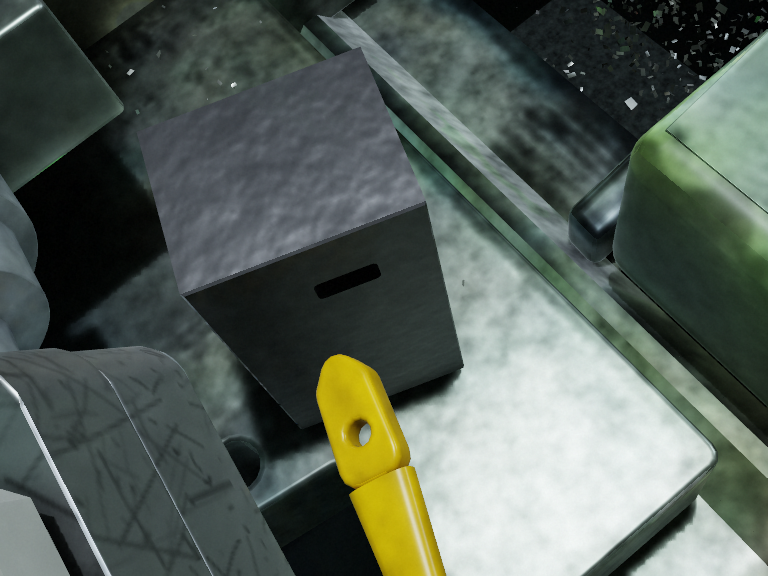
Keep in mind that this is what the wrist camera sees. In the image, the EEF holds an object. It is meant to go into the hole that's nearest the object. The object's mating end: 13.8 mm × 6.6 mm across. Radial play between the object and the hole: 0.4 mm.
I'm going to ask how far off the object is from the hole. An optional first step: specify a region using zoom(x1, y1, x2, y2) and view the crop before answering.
zoom(130, 176, 530, 576)
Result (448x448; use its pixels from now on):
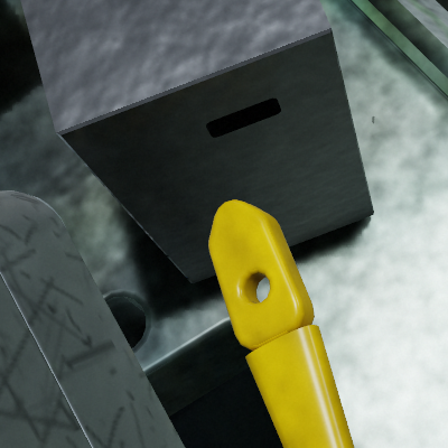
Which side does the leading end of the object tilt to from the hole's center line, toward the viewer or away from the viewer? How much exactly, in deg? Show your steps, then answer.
Leading end at (232, 204)
30 mm back along its center line: (287, 357)
If it were straight, that would be at (284, 358)
The difference has a component of 0.2 px away from the viewer
At about 1.4 px/mm, that's 0.2 / 1.4 = 0.1 mm
Its back end leans asin(0.1 / 30) = 0° that way
So: 0°
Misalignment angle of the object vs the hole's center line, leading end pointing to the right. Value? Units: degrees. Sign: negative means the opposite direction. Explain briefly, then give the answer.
Leading end at (232, 204)
30 mm back along its center line: (287, 357)
If it were straight, that would be at (284, 358)
The difference has a component of 2.7 px to the right
At about 5.89 px/mm, that's 2.7 / 5.89 = 0.5 mm
Its back end leans asin(0.5 / 30) = 1° that way, so its leading end points to the left
So: -1
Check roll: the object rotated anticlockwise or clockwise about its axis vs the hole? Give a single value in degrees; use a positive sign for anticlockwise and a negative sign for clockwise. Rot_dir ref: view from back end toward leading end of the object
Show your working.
Across its leading end, its midline runs from (218, 211) to (245, 196)
Matched to the hole, that would run from (216, 210) to (247, 197)
So it's rolled about 19° anticlockwise
So: 19
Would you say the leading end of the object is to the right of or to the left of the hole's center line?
Left
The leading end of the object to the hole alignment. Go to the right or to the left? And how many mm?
7.4 mm right
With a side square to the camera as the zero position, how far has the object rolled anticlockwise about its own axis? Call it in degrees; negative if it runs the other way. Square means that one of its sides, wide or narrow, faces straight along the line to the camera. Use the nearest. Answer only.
24
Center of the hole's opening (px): (244, 118)
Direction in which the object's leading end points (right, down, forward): [-0.34, -0.84, 0.42]
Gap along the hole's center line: 16.6 mm
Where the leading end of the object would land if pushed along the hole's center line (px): (205, 127)
